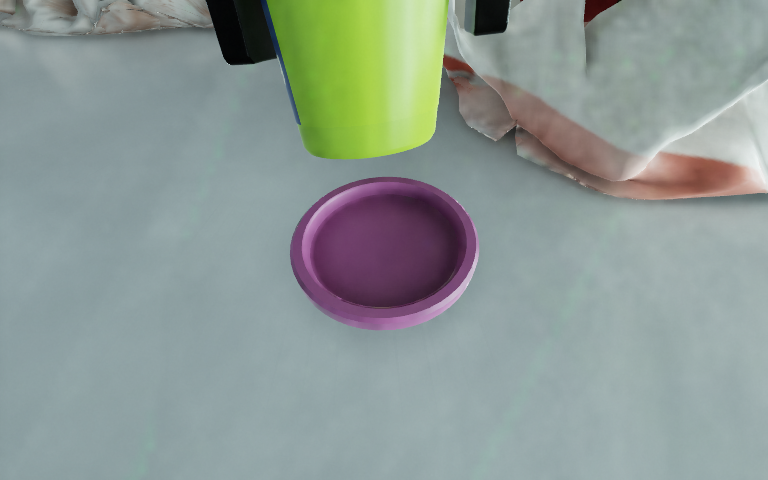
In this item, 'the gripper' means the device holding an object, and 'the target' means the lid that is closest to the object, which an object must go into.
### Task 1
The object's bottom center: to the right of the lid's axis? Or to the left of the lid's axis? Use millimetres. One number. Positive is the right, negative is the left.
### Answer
-1.2
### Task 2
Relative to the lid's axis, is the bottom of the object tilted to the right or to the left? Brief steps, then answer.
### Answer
Bottom at (369, 139)
30 mm back along its center line: (353, 12)
If it were straight, that would be at (357, 20)
The difference has a component of 4.2 px to the left
At about 4.43 px/mm, that's 4.2 / 4.43 = 0.9 mm
Its rear end leans asin(0.9 / 30) = 2° that way, so its bottom points to the right
=> right
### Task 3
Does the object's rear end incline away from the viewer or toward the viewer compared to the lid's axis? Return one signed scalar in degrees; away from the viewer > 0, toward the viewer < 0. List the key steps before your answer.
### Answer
If it were straight, the object would be seen about 53° from end-on
It's seen about 76° from end-on
Its rear end leans 76 - 53 = 23° away from the viewer, so its bottom points toward the viewer
=> 23
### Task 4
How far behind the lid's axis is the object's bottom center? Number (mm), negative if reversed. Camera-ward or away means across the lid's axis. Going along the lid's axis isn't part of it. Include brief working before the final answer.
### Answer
Bottom at (369, 139), lid at (383, 236)
Gap along the axis ≈ 11.3 mm
Pushed straight in, it lands at (372, 169)
Its miss has a component of 67.6 px away from the viewer
Scale that way ≈ 2.51 px/mm
Offset = 67.6 / 2.51 = 26.9 mm
=> 26.9
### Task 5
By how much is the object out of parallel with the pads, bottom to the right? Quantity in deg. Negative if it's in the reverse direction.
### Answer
0
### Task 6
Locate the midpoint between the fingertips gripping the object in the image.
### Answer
(367, 60)
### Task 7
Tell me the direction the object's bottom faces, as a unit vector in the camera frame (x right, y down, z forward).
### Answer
[0.11, 0.84, 0.54]
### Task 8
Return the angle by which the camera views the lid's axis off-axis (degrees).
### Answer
36°
